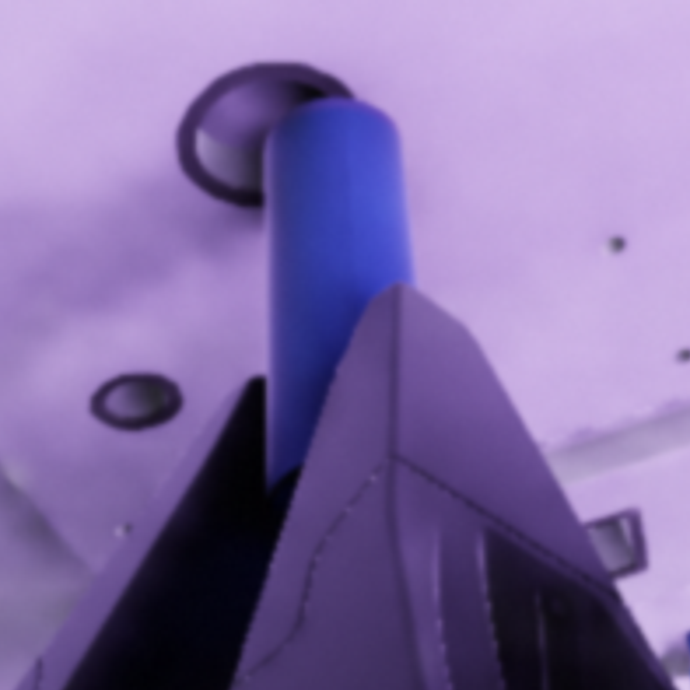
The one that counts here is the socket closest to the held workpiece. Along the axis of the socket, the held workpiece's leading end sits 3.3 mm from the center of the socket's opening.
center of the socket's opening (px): [269, 137]
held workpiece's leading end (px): [333, 147]
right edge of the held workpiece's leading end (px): [402, 137]
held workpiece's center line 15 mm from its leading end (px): [339, 240]
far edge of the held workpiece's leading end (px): [344, 196]
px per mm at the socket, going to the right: 8.6
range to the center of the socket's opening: 15.9 cm
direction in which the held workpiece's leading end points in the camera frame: [-0.03, -0.78, 0.63]
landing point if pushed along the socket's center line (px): [328, 129]
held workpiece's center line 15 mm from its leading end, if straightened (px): [358, 238]
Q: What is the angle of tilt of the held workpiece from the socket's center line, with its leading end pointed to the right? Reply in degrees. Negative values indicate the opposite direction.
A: 7
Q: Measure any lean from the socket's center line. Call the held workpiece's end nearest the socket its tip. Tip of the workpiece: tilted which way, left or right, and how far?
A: 7° to the right
